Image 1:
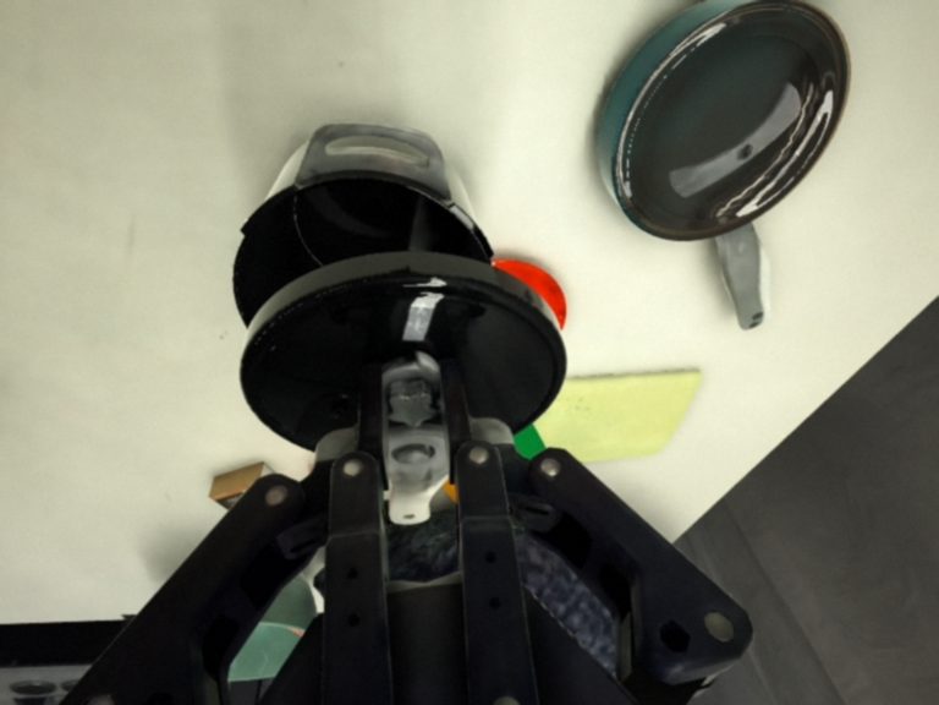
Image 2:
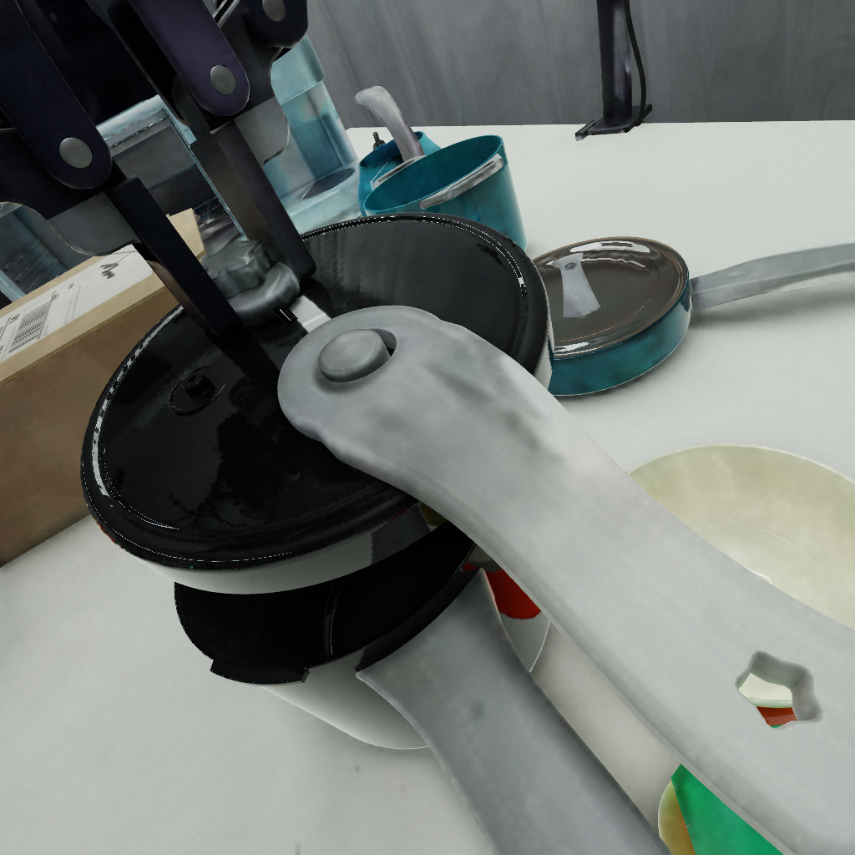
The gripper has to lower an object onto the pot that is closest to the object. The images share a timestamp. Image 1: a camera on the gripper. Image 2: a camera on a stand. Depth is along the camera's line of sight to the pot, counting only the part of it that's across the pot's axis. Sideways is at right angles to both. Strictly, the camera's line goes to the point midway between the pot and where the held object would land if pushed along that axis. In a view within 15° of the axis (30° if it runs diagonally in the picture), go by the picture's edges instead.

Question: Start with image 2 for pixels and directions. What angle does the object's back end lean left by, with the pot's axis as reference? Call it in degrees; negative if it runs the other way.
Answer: -1
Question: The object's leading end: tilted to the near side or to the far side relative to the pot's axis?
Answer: far side
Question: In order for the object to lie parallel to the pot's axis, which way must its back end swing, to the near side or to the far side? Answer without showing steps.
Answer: far side
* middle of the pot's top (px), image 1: (370, 303)
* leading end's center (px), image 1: (410, 370)
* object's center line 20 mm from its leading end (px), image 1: (412, 413)
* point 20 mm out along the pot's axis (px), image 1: (368, 332)
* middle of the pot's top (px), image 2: (330, 486)
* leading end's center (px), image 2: (321, 373)
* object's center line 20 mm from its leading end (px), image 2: (286, 315)
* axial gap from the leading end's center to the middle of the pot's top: 36.7 mm
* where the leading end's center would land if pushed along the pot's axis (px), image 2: (379, 461)
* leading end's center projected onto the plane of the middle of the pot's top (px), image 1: (407, 314)
